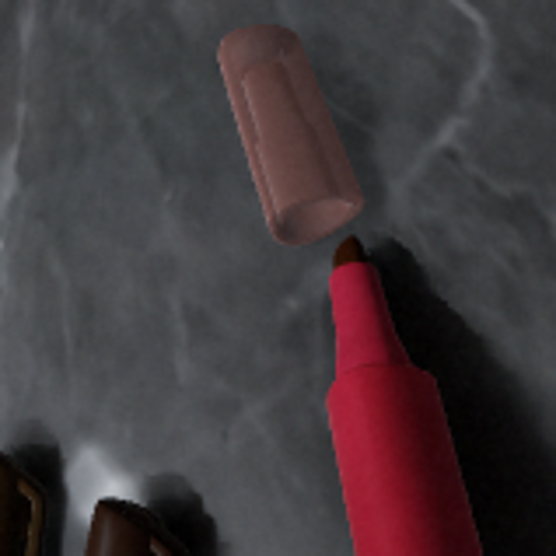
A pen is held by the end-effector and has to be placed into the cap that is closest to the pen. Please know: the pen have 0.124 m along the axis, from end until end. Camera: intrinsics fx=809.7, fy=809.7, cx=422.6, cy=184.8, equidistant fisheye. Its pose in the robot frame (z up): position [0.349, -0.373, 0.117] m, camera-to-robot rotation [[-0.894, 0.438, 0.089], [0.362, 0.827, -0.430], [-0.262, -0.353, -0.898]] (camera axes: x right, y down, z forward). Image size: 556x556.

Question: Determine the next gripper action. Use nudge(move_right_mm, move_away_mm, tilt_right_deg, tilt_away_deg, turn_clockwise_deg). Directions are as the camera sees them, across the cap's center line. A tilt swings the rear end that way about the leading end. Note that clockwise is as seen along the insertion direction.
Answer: nudge(-3.8, -0.8, 7, 14, 0)
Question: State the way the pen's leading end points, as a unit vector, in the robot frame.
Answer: [-0.07, -0.96, -0.26]
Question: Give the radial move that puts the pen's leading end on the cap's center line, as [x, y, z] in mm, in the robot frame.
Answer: [3.5, 0.0, 1.7]
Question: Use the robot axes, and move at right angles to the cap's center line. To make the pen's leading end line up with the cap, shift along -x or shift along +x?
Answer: +x
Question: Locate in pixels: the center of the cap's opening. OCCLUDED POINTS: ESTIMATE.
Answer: (315, 220)
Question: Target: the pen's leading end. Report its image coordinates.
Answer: (347, 236)
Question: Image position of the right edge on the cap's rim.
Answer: (347, 208)
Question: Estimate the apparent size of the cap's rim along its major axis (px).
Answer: 69 px
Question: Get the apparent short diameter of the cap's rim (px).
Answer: 30 px
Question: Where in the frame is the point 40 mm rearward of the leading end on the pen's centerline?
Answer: (401, 479)
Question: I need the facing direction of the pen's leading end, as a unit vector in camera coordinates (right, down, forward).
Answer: [-0.22, -0.74, 0.64]
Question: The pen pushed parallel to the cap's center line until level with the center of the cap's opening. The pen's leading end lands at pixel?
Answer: (338, 213)
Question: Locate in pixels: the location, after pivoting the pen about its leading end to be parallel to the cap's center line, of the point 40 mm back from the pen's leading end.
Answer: (444, 482)
